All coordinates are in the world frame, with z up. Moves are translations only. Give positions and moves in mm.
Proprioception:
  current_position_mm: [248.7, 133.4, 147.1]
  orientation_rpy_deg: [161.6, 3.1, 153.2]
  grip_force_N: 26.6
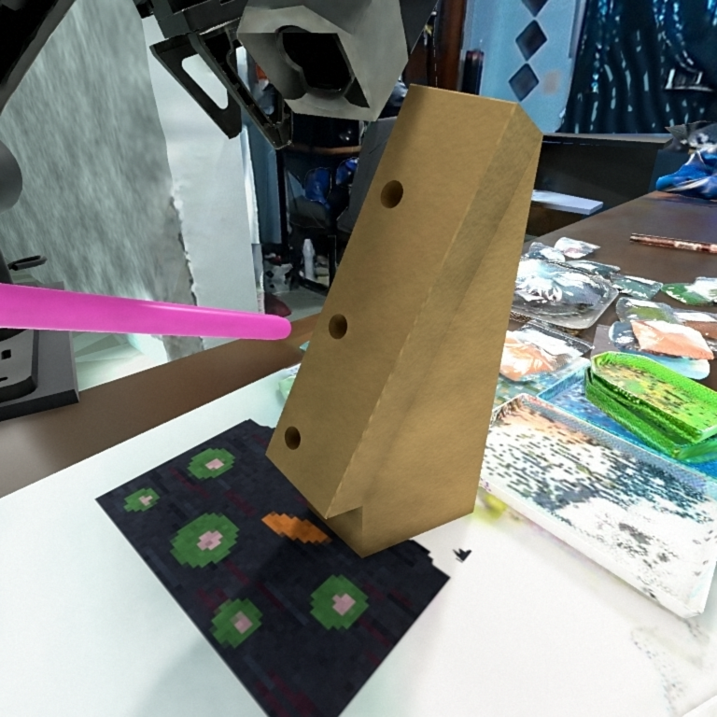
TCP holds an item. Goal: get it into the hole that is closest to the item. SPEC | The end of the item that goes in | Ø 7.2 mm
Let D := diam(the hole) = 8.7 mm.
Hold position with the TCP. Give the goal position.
[248.7, 133.4, 147.1]
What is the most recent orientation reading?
[161.6, 3.1, 153.2]
